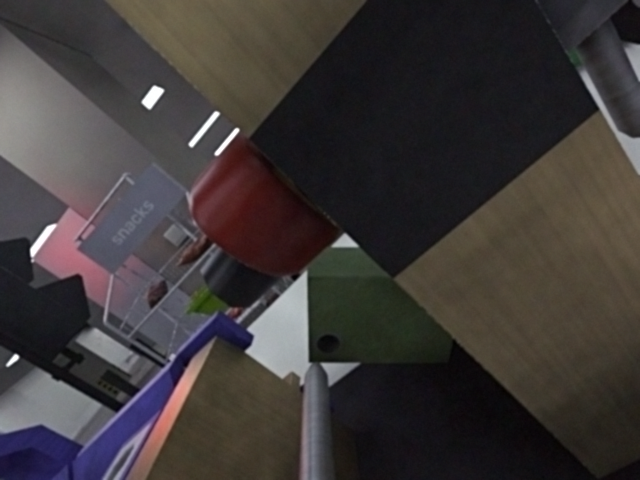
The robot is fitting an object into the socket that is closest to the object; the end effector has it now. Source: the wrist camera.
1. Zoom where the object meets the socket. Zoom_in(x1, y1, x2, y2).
zoom_in(220, 280, 390, 450)
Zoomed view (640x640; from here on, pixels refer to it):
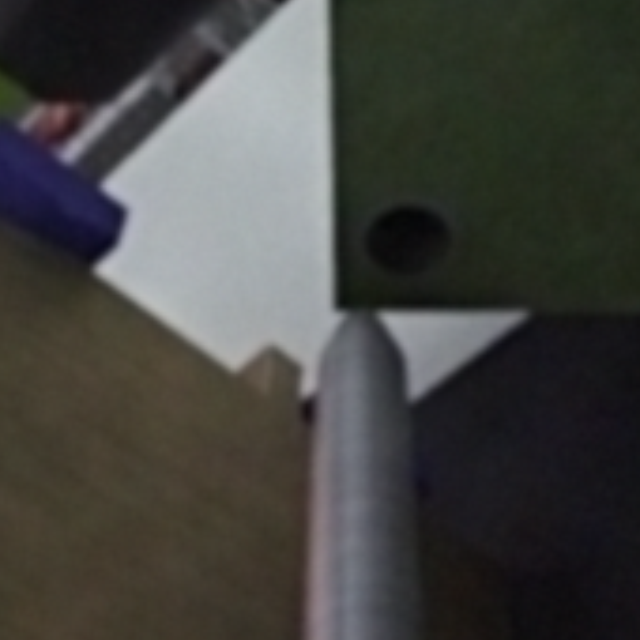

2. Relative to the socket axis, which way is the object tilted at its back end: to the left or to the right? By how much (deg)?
right, 1°

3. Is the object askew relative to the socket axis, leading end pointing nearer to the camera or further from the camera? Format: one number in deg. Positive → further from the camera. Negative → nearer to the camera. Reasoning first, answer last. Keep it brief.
If it were straight, the object would be seen about 45° from end-on
It's seen about 36° from end-on
Its back end leans 45 - 36 = 9° nearer to the camera, so its leading end points further from the camera
=> 9

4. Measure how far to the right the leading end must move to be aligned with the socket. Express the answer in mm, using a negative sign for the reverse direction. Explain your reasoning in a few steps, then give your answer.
Leading end at (361, 331), socket at (408, 240)
Gap along the axis ≈ 20.2 mm
Pushed straight in, it lands at (362, 191)
Its miss has a component of 44.3 px to the left
Scale that way ≈ 8.89 px/mm
Offset = 44.3 / 8.89 = 5.0 mm
=> 5.0

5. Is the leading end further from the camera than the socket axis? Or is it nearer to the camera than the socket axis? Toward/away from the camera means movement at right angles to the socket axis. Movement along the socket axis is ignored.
nearer

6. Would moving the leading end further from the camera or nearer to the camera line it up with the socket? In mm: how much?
further, 6.9 mm
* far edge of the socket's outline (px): (408, 274)
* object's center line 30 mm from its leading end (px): (364, 624)
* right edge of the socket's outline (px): (451, 239)
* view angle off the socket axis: 41°
